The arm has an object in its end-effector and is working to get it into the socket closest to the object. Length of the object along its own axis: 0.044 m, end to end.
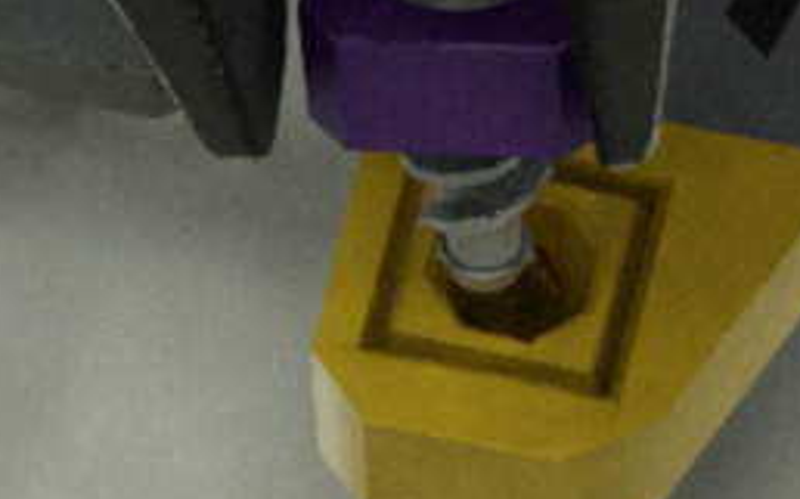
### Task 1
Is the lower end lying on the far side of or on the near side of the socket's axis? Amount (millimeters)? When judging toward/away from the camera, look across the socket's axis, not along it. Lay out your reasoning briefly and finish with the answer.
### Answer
Lower end at [486, 268], socket at [515, 263]
Gap along the axis ≈ 7.3 mm
Pushed straight in, it lands at [486, 317]
Its miss has a component of 54.0 px to the near side
Scale that way ≈ 11.35 px/mm
Offset = 54.0 / 11.35 = 4.8 mm
Answer: near side, 4.8 mm

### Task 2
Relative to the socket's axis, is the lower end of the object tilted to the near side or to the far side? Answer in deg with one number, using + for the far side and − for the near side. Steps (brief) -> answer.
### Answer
If it were straight, the object would be seen about 30° from end-on
It's seen about 42° from end-on
Its top leans 42 - 30 = 12° to the far side, so its lower end points to the near side
Answer: -12

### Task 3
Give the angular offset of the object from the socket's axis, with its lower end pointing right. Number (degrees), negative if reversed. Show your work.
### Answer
Lower end at [486, 268]
20 mm back along its center line: [473, 80]
If it were straight, that would be at [487, 125]
The difference has a component of 14.2 px left
At about 14.18 px/mm, that's 14.2 / 14.18 = 1.0 mm
Its top leans asin(1.0 / 20) = 3° that way, so its lower end points right
Answer: 3
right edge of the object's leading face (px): [528, 267]
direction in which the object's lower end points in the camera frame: [0.07, 0.64, 0.77]
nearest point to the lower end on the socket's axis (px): [516, 214]
